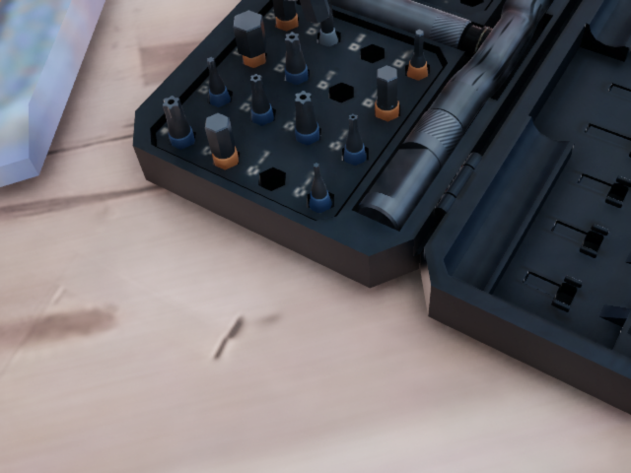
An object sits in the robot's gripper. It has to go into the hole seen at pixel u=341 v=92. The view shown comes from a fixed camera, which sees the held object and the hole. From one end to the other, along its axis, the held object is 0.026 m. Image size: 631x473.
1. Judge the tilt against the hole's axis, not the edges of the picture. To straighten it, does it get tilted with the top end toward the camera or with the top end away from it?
Top toward
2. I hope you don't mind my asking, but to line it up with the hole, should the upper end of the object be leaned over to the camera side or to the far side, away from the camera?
Camera side
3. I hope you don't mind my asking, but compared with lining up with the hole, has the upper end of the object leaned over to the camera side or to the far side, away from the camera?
Far side
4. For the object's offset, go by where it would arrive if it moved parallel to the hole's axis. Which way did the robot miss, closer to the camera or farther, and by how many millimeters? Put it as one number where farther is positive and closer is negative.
+7.3 mm
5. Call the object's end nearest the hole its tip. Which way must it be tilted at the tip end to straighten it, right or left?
left
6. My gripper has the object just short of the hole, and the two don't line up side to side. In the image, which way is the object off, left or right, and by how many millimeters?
Left, 4.6 mm
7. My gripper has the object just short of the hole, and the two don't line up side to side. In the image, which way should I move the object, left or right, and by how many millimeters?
Right, 4.6 mm
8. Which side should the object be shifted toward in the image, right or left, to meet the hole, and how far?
Right, 4.6 mm
